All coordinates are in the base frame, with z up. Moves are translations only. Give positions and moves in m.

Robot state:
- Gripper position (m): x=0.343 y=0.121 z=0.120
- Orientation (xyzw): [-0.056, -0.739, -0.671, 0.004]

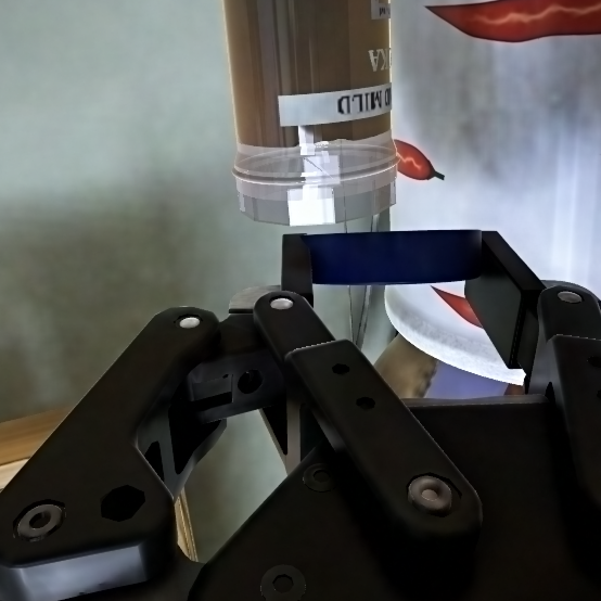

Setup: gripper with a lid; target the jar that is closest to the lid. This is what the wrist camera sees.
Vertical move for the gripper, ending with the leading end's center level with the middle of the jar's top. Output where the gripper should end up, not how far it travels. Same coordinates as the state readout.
x=0.343 y=0.121 z=0.111
